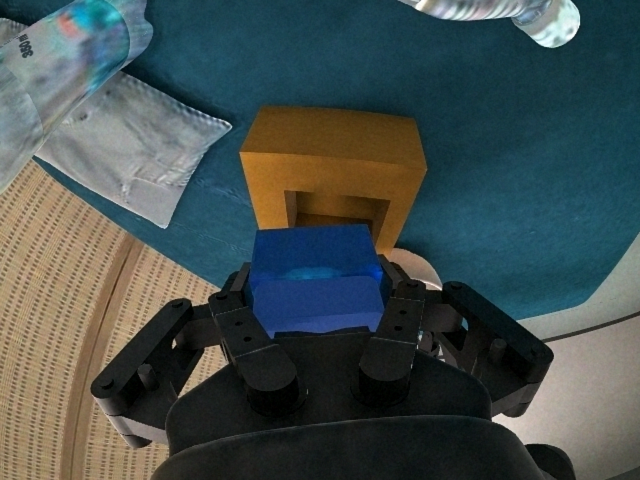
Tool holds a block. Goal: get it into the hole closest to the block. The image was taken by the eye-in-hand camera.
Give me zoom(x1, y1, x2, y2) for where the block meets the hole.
zoom(200, 130, 480, 410)
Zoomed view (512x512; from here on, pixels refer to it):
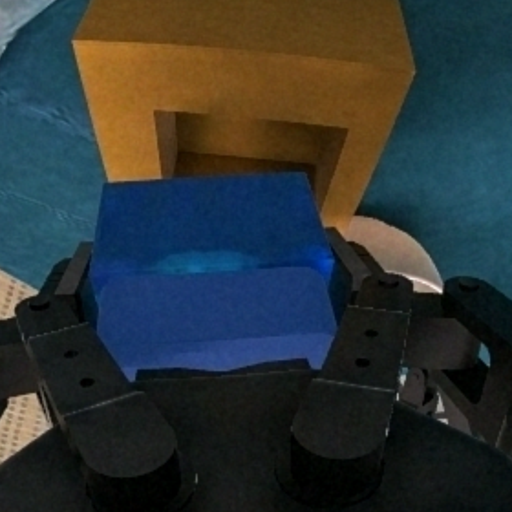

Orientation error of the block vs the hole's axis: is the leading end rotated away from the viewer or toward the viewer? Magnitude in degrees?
Away, 19°

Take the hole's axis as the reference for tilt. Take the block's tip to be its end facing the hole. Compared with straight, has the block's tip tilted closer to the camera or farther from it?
Farther from the camera.

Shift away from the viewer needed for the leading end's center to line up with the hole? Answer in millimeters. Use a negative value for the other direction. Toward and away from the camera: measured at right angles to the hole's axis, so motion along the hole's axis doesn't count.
+4.9

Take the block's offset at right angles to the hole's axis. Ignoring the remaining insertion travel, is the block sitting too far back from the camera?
No.

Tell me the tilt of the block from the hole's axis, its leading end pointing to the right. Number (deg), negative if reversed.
-9

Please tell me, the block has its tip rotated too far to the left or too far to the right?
Too far to the left.

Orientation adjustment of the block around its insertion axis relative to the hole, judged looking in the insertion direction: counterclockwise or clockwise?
clockwise

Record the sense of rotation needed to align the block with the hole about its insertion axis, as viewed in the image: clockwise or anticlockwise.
clockwise

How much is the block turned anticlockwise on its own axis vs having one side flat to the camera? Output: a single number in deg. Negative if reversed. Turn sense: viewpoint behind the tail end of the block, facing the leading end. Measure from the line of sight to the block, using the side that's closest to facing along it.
-1

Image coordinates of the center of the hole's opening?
(245, 175)

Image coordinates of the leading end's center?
(207, 250)

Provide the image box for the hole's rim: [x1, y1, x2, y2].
[153, 109, 349, 226]

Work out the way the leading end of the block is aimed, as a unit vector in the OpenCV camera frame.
[-0.07, -0.64, 0.77]

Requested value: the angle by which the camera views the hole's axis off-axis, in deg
55°

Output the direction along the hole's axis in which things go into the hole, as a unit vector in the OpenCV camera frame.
[0.10, -0.84, 0.53]

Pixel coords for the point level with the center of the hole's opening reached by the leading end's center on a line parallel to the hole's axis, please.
(218, 165)

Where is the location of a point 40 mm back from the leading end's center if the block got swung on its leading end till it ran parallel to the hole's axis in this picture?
(193, 364)
